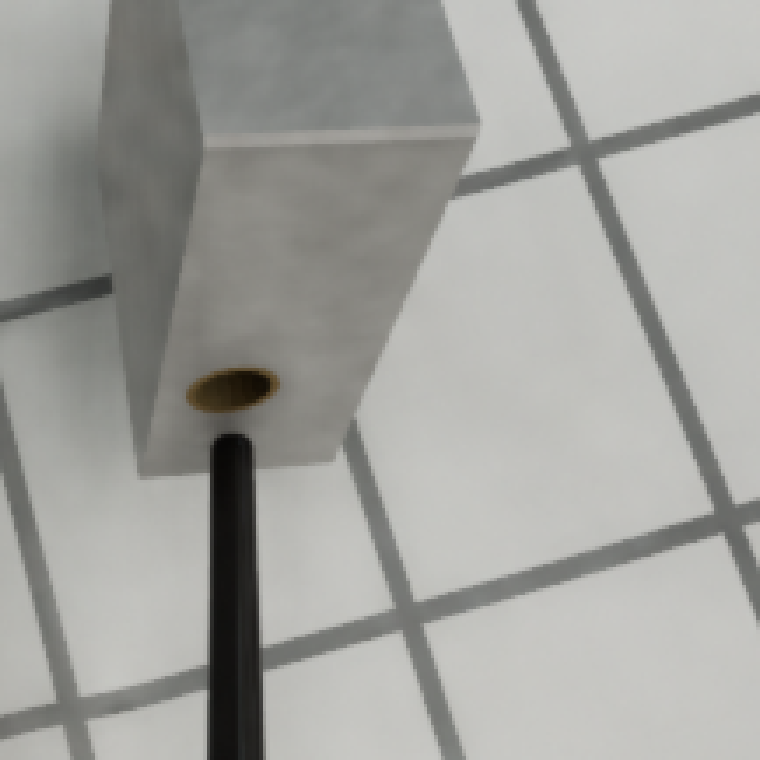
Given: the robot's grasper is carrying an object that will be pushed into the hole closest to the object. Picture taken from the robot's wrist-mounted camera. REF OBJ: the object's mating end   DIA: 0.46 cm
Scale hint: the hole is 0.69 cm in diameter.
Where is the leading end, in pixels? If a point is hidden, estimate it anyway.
[232, 440]
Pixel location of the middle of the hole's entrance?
[232, 390]
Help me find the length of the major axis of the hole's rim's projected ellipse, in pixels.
79 px
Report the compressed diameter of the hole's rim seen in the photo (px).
36 px
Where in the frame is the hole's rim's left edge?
[193, 397]
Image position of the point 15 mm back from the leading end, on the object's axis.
[233, 591]
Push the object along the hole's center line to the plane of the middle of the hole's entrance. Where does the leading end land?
[231, 436]
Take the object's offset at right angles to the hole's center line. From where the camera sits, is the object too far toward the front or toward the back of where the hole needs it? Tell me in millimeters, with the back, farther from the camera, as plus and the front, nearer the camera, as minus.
+9.2 mm
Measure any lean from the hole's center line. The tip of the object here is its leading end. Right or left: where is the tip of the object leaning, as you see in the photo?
right
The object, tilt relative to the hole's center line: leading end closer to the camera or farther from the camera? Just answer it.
farther
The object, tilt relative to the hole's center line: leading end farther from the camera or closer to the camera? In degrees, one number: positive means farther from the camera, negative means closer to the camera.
5
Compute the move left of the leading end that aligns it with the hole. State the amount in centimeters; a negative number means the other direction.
-0.08
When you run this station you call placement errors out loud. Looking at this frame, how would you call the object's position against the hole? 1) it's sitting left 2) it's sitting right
1
